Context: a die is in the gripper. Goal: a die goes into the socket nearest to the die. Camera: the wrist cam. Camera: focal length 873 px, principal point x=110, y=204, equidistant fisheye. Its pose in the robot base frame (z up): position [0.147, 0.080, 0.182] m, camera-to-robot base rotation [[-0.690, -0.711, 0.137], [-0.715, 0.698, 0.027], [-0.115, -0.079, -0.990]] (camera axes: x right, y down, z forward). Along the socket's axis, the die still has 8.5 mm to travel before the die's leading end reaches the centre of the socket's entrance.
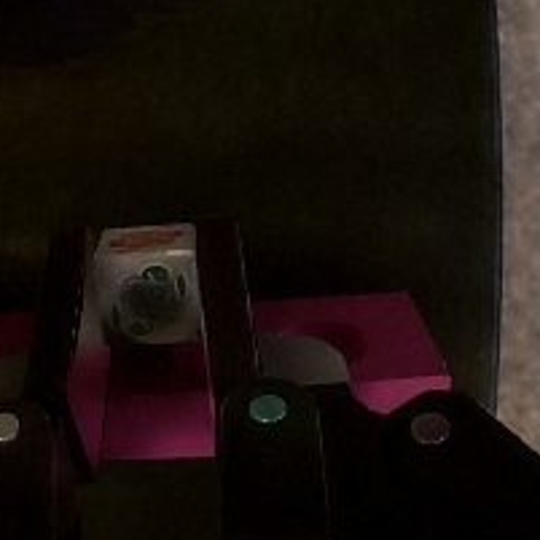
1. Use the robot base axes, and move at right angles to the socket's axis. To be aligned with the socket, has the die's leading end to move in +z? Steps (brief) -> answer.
Move right ≈ -5.8 mm, along [-0.62, -0.78, -0.09]
Move away from the camera ≈ 6.8 mm, along [0.38, -0.20, -0.91]
z: -5.8 × -0.09 + 6.8 × -0.91 = -5.7 mm
Answer: no
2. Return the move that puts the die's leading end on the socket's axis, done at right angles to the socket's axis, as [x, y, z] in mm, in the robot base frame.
[6.2, 3.1, -5.6]
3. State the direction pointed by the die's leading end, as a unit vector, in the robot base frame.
[-0.72, 0.61, -0.33]
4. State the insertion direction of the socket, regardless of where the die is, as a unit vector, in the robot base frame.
[-0.69, 0.60, -0.42]
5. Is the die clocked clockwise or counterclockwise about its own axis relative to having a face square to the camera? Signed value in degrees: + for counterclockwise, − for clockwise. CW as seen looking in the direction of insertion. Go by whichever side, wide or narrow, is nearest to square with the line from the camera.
-4
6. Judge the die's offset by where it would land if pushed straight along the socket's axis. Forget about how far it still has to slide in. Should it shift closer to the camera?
No
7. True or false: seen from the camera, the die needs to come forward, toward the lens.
False
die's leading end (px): x=155, y=326
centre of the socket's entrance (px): x=123, y=353
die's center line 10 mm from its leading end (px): x=150, y=269
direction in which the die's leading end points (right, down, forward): [0.10, 0.96, 0.25]
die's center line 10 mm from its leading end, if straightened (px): x=150, y=271
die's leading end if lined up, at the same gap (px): x=119, y=311
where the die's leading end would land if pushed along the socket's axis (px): x=158, y=370
